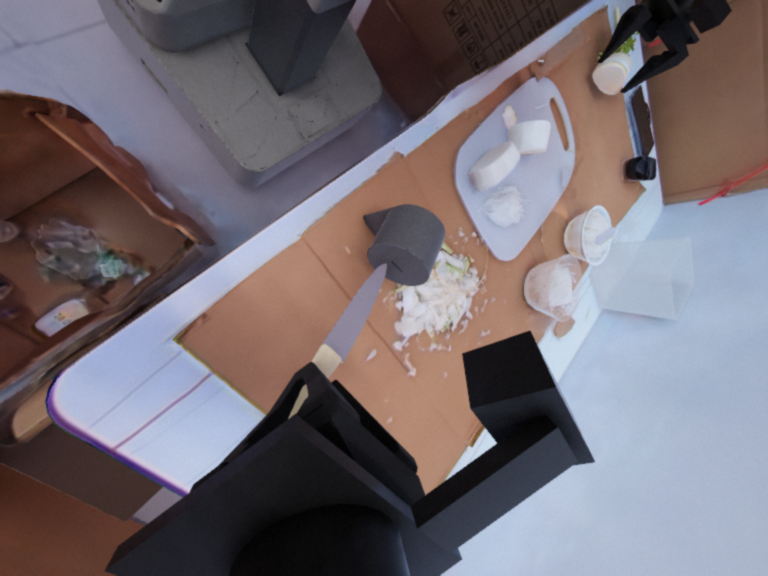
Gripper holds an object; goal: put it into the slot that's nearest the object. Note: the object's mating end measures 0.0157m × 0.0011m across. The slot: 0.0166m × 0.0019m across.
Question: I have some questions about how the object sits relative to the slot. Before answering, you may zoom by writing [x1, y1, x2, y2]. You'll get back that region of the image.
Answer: [340, 220, 440, 320]
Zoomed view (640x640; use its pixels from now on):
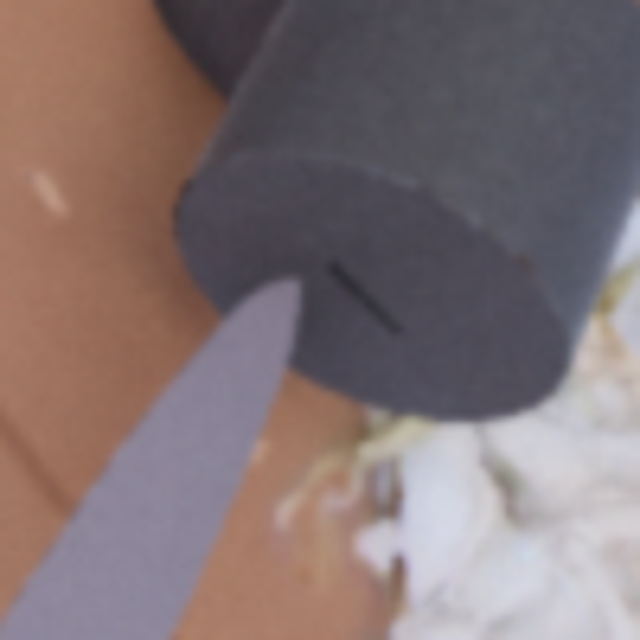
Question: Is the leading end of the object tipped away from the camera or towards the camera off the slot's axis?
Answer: Away
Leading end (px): (296, 281)
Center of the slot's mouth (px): (366, 299)
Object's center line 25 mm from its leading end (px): (227, 394)
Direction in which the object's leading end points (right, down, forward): [0.39, -0.69, 0.62]
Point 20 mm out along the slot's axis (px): (314, 407)
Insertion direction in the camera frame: [0.39, -0.81, 0.44]
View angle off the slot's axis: 59°
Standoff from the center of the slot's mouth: 3.4 mm
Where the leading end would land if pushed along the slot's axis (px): (305, 263)
